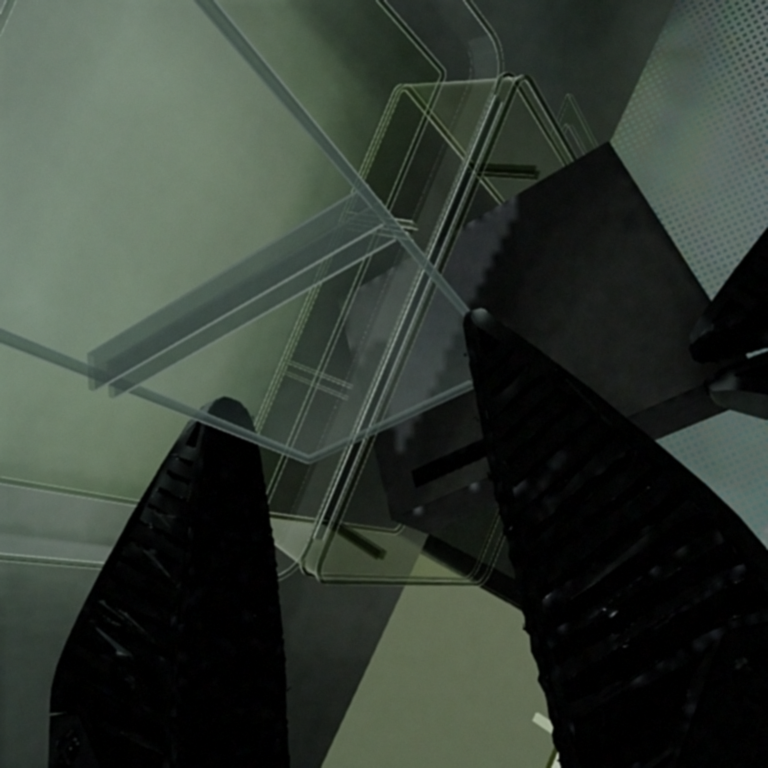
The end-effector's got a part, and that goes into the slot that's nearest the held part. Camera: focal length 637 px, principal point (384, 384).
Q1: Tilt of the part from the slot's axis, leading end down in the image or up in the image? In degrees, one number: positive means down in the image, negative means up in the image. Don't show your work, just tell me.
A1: -3
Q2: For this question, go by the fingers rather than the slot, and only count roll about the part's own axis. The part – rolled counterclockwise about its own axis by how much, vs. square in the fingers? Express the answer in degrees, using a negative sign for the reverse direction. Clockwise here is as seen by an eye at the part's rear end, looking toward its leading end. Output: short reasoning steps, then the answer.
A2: Across its leading end, its midline runs from (308, 461) to (514, 365)
Square in the fingers, that would run from (306, 445) to (519, 382)
So it's rolled about 9° counterclockwise
Final answer: 9
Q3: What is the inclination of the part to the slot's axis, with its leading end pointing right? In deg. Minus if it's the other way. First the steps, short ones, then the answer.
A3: Leading end at (405, 416)
50 mm back along its center line: (248, 314)
If it were straight, that would be at (235, 302)
The difference has a component of 15.6 px right
At about 5.87 px/mm, that's 15.6 / 5.87 = 2.7 mm
Its rear end leans asin(2.7 / 50) = 3° that way, so its leading end points left
Final answer: -3
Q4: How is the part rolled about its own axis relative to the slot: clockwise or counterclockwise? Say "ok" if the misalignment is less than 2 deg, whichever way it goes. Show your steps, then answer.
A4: Across its leading end, its midline runs from (308, 461) to (514, 365)
Matched to the slot, that would run from (308, 461) to (513, 365)
So it's rolled about 0°
Final answer: ok
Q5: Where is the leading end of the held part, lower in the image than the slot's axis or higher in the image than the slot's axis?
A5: Lower
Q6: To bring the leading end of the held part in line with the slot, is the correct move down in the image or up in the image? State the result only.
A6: Up
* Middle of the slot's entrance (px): (494, 443)
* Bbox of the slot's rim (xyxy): [411, 394, 588, 488]
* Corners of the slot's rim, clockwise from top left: (411, 471), (580, 394), (588, 411), (415, 488)
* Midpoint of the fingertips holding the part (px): (340, 350)
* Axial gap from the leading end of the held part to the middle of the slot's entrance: 50.7 mm
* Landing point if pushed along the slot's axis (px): (496, 477)
